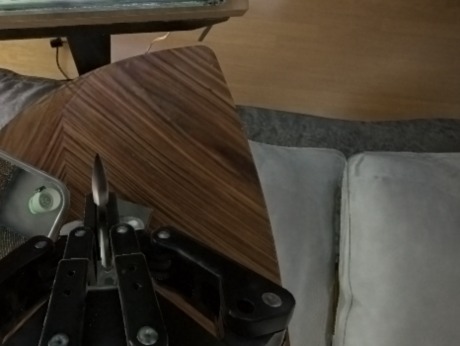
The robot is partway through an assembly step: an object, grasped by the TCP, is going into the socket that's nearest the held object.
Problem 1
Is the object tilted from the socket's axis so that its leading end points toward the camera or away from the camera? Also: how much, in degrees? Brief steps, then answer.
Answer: Leading end at (107, 268)
50 mm back along its center line: (104, 239)
If it were straight, that would be at (104, 238)
The difference has a component of 0.7 px toward the camera
At about 1.31 px/mm, that's 0.7 / 1.31 = 0.5 mm
Its back end leans asin(0.5 / 50) = 1° that way, so its leading end points away from the camera
=> away, 1°
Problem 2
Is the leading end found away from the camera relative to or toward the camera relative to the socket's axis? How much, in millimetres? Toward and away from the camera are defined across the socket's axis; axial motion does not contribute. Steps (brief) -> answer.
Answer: Leading end at (107, 268), socket at (109, 282)
Gap along the axis ≈ 20.9 mm
Pushed straight in, it lands at (108, 278)
Its miss has a component of 3.4 px away from the camera
Scale that way ≈ 1.15 px/mm
Offset = 3.4 / 1.15 = 3.0 mm
=> away, 3.0 mm
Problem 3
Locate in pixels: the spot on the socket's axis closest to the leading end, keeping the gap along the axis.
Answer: (108, 272)
